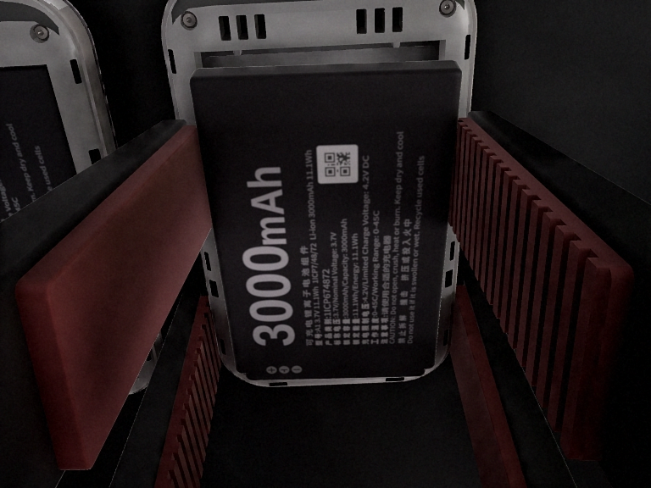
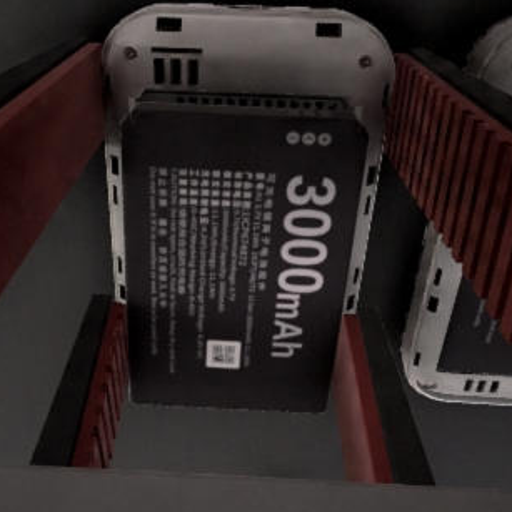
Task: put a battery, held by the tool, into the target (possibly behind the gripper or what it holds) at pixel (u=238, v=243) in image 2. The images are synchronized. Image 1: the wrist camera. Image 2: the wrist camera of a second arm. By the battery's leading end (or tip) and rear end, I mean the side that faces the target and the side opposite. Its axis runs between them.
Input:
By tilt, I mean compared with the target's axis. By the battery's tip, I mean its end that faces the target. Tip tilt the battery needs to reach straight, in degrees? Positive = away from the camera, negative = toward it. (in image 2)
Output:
-2°
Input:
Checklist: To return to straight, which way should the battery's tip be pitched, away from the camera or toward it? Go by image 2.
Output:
The tip should be pitched 2° toward the camera.
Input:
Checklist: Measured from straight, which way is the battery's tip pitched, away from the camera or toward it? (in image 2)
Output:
The tip is pitched 2° away from the camera.
